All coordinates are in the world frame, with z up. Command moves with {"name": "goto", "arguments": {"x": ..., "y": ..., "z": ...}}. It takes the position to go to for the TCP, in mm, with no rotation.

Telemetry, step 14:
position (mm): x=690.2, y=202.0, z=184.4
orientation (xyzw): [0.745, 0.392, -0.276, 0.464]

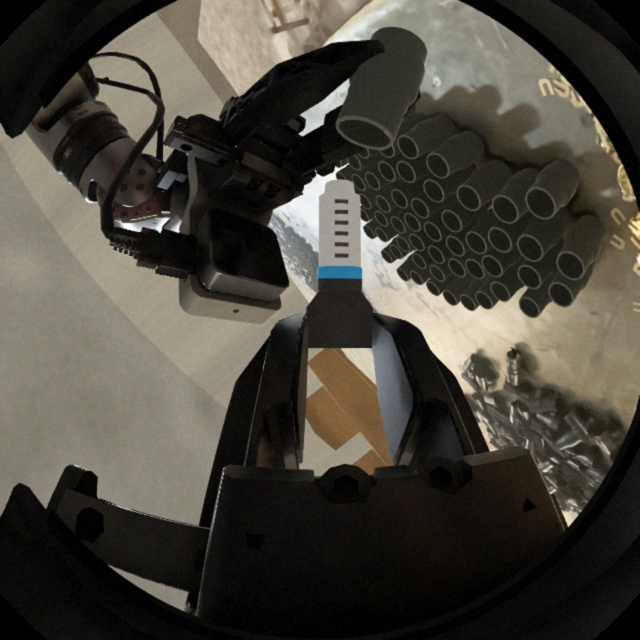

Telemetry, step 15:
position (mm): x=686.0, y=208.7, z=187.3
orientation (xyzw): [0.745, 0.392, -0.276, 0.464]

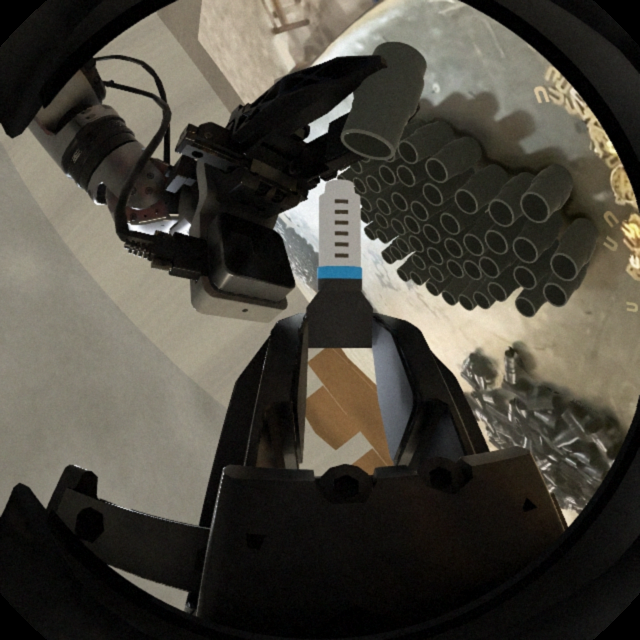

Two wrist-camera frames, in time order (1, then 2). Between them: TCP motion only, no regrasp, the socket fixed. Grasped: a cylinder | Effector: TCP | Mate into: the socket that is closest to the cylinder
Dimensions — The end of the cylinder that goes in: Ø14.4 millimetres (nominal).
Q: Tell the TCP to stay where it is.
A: {"name": "goto", "arguments": {"x": 686.0, "y": 208.7, "z": 187.3}}
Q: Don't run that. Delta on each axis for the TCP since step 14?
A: x=-4.2, y=6.7, z=2.9
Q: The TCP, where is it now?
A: x=686.0, y=208.7, z=187.3
